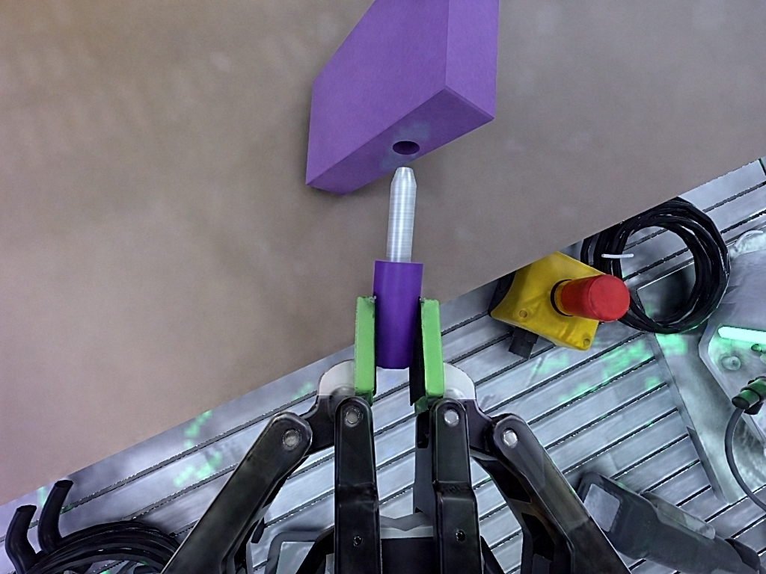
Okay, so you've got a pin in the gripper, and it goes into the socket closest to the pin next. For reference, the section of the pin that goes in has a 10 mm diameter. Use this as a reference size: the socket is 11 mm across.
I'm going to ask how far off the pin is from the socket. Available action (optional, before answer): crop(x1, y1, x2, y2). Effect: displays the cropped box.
crop(300, 100, 500, 300)
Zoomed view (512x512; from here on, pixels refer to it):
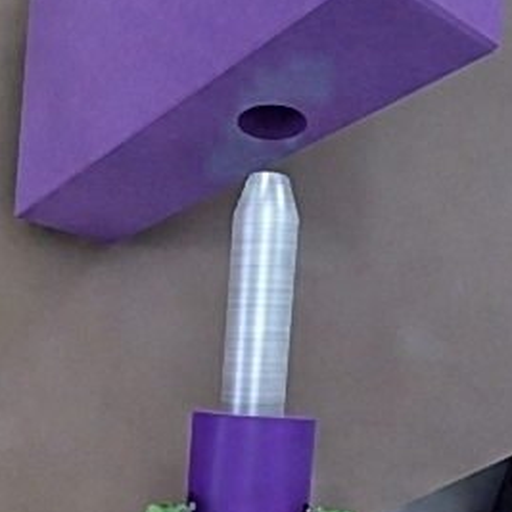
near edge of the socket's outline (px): (273, 104)
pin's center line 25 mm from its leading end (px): (256, 342)
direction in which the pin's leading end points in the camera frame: [0.07, -0.99, -0.11]
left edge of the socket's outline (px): (236, 122)
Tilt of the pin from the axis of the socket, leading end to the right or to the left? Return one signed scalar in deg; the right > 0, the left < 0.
1
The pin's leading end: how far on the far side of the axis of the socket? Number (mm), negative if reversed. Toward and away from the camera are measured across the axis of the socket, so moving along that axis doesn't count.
-2
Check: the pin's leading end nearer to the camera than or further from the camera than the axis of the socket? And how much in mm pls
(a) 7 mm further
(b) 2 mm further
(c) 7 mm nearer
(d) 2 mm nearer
d
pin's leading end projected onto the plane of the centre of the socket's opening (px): (272, 115)
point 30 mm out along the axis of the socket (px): (261, 311)
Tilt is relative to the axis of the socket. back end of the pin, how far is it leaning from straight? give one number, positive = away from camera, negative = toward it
+10°
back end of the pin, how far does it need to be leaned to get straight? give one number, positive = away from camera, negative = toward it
-10°
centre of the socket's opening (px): (272, 123)
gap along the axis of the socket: 10 mm
